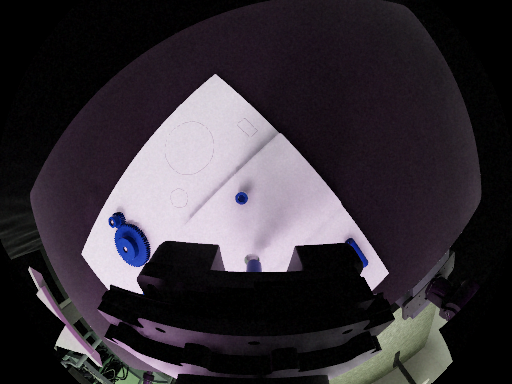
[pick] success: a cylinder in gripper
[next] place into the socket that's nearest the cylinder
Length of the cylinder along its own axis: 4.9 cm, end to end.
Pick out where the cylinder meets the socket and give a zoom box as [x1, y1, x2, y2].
[200, 210, 300, 310]
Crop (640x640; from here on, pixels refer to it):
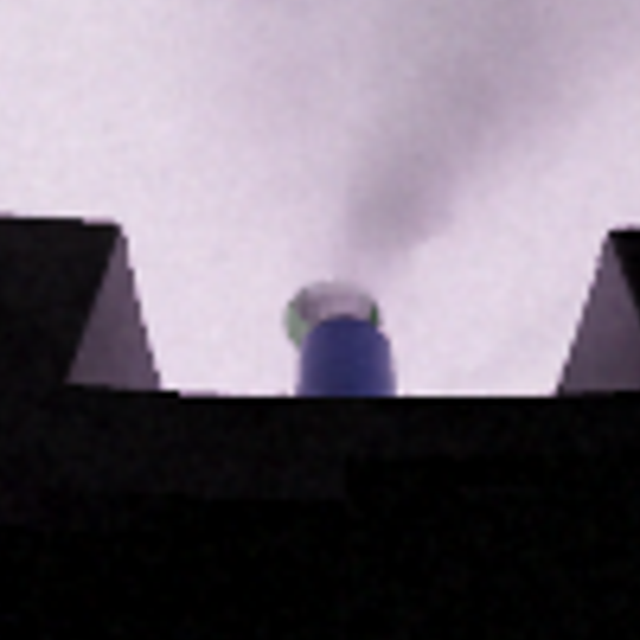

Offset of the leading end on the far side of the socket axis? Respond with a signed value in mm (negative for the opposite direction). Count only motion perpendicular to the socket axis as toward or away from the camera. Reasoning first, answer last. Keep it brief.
Leading end at (345, 356), socket at (332, 322)
Gap along the axis ≈ 18.1 mm
Pushed straight in, it lands at (346, 307)
Its miss has a component of 15.1 px nearer to the camera
Scale that way ≈ 4.96 px/mm
Offset = 15.1 / 4.96 = 3.0 mm
Answer: -3.0

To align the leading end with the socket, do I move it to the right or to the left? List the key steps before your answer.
Leading end at (345, 356), socket at (332, 322)
Gap along the axis ≈ 18.1 mm
Pushed straight in, it lands at (346, 307)
Its miss has a component of 13.6 px to the right
Scale that way ≈ 5.69 px/mm
Offset = 13.6 / 5.69 = 2.4 mm
Answer: left

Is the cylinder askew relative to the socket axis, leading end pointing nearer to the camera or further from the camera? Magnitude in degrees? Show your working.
If it were straight, the cylinder would be seen about 29° from end-on
It's seen about 29° from end-on
Its tail end leans 29 - 29 = 0°
Answer: 0°
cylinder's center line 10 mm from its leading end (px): (345, 386)
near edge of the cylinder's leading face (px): (347, 314)
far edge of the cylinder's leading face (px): (344, 396)
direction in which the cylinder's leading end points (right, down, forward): [-0.01, -0.10, 1.00]
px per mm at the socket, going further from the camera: 4.9
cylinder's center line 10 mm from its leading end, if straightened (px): (345, 386)
